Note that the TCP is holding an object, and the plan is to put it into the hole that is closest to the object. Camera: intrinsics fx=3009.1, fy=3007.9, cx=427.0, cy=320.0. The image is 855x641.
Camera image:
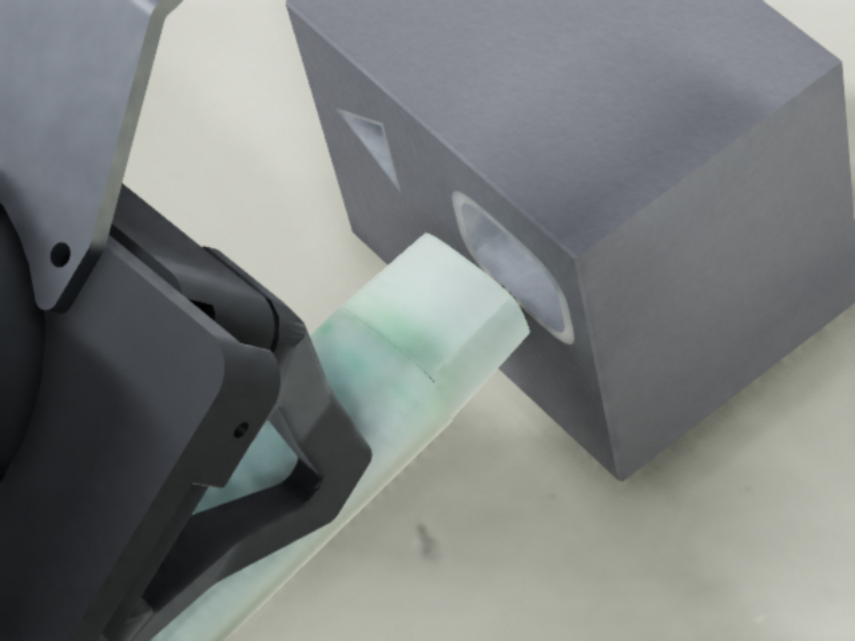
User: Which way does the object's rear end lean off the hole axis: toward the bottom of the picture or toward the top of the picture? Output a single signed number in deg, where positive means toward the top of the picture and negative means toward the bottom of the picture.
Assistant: -8
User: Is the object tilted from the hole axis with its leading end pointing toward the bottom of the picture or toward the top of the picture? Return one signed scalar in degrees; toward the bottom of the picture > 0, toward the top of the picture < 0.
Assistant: -8
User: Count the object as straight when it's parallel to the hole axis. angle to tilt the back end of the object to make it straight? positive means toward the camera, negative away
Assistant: +2°
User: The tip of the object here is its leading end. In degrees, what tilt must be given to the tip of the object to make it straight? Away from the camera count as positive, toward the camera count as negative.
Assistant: +2°
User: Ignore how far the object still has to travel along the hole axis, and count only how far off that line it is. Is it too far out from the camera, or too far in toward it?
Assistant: Too far in toward the camera, 1.7 mm.
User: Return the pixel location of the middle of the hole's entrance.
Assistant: (512, 267)
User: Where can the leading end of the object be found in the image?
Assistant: (477, 283)
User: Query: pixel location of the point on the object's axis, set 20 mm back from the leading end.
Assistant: (396, 362)
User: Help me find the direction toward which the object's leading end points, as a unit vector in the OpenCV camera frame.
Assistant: [0.69, -0.68, 0.23]
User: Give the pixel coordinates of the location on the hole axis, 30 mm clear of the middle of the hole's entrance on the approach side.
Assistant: (377, 367)
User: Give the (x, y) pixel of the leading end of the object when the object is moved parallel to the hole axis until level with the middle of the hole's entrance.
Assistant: (509, 259)
